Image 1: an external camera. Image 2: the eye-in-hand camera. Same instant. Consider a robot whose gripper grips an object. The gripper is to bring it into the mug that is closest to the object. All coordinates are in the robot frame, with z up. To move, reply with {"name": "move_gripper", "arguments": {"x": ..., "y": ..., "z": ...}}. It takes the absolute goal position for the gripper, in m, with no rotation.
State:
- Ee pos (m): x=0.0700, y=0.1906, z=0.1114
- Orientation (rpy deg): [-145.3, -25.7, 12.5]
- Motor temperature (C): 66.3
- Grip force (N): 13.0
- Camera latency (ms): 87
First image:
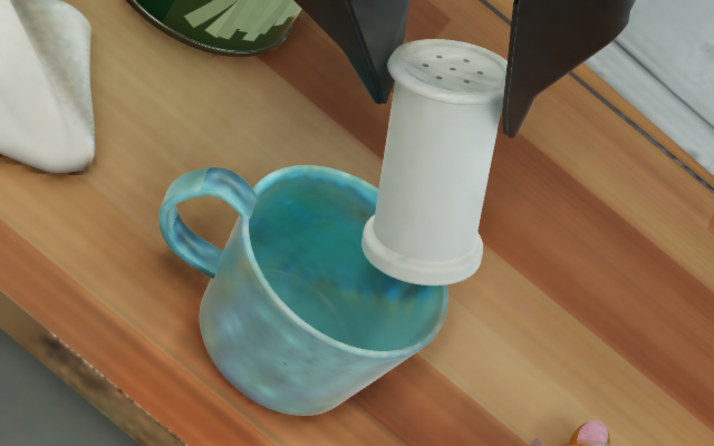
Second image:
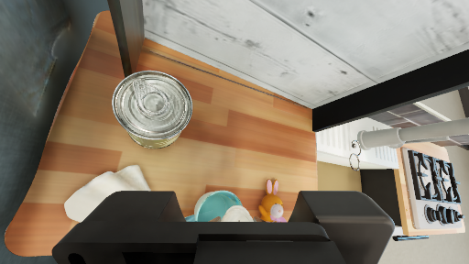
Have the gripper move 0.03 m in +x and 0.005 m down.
{"name": "move_gripper", "arguments": {"x": 0.1000, "y": 0.1906, "z": 0.1064}}
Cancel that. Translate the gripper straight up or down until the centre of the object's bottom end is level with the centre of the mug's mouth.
{"name": "move_gripper", "arguments": {"x": 0.0700, "y": 0.1906, "z": 0.0966}}
